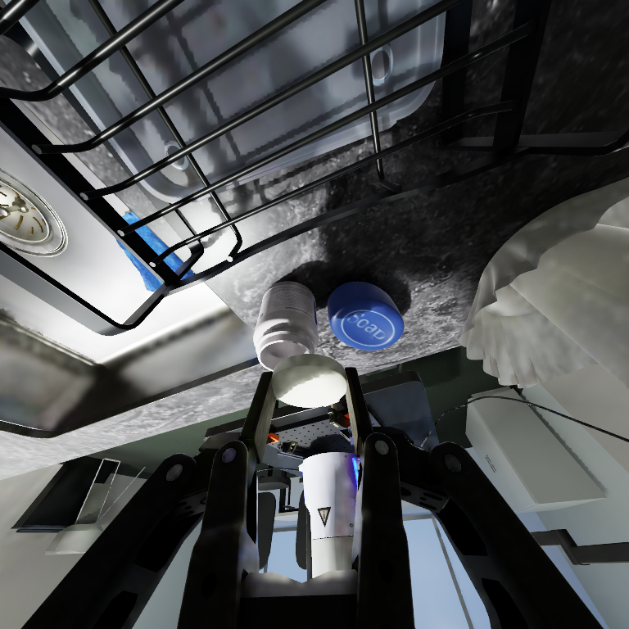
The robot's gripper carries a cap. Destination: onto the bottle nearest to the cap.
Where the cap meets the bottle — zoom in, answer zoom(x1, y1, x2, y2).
zoom(220, 280, 380, 440)
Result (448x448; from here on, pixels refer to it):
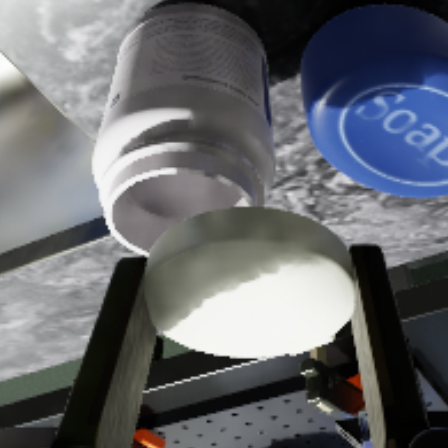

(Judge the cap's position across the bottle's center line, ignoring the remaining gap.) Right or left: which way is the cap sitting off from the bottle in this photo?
right

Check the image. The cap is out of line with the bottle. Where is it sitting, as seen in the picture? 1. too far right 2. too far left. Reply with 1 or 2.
1

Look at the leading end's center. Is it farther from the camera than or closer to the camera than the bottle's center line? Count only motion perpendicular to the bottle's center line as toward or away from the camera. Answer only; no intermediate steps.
Closer

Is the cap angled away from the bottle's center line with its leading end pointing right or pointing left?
Right

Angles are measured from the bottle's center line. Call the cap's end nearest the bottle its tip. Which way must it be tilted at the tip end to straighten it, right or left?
left

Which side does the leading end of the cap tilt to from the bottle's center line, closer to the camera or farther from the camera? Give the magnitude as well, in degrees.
2.1° farther
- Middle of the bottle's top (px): [182, 219]
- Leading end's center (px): [249, 272]
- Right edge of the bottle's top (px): [258, 220]
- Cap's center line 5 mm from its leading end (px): [249, 294]
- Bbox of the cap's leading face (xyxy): [146, 205, 352, 326]
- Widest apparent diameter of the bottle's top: 153 px
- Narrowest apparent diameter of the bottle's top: 93 px
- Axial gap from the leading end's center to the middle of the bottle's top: 20.0 mm
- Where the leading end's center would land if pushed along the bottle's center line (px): [247, 197]
